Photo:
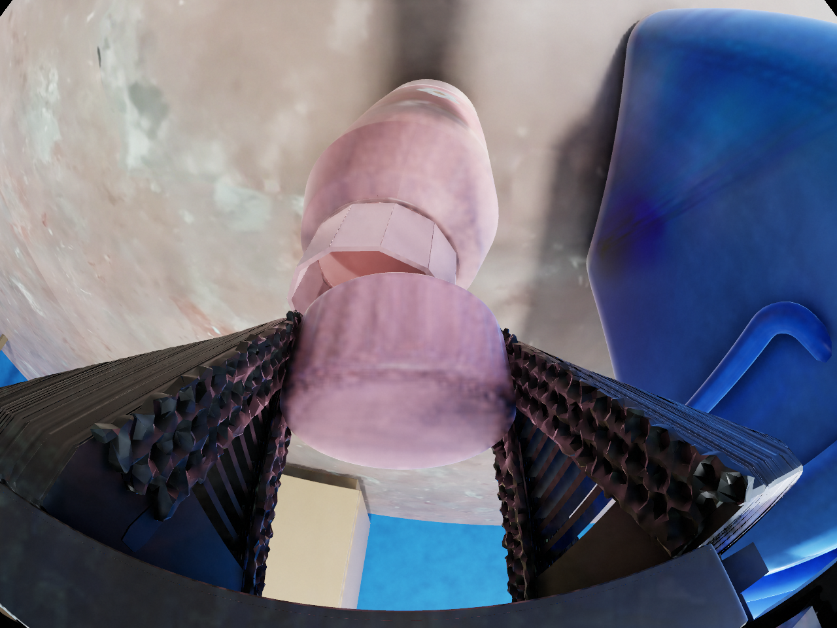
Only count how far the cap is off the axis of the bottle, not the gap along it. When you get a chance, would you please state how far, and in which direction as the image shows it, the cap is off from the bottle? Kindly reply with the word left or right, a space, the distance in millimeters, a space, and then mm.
right 9.9 mm

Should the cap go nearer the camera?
Yes

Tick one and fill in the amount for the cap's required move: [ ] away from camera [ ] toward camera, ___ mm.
Toward camera, 1.2 mm

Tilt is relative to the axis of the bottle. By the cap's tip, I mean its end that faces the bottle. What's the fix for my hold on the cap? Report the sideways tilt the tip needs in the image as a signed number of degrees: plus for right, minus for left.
6°

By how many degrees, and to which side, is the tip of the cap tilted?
6° to the left
